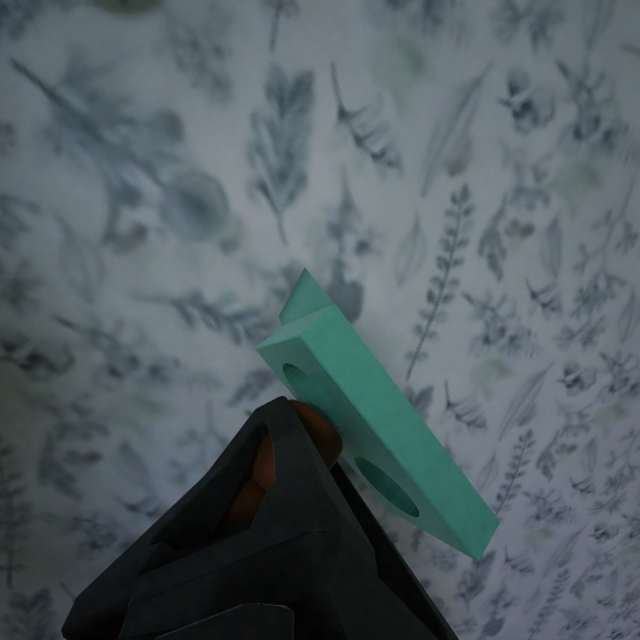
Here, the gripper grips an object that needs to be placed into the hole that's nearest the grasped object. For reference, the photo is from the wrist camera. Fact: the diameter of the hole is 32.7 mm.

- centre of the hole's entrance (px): (311, 395)
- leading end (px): (314, 422)
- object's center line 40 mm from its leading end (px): (247, 509)
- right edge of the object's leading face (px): (342, 447)
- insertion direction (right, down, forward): [0.68, -0.60, 0.41]
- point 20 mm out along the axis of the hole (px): (274, 433)
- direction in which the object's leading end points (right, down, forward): [0.60, -0.64, 0.48]
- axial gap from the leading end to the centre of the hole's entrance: 0.38 cm
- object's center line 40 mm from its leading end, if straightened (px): (239, 501)
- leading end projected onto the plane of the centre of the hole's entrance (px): (321, 416)
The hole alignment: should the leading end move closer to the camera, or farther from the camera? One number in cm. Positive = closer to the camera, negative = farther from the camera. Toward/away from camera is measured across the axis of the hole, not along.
1.25
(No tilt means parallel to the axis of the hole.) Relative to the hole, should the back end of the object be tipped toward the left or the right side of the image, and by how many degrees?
Toward the left side, 5 degrees
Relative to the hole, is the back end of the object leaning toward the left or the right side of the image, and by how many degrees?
Toward the right side, 5 degrees
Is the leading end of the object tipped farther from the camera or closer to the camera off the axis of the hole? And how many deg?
farther, 3°
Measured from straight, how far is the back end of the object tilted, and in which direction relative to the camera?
3°, toward the camera
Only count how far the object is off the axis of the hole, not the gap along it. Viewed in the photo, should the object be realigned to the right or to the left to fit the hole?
Left
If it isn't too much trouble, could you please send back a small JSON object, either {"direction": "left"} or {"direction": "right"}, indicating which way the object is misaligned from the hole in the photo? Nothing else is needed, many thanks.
{"direction": "right"}
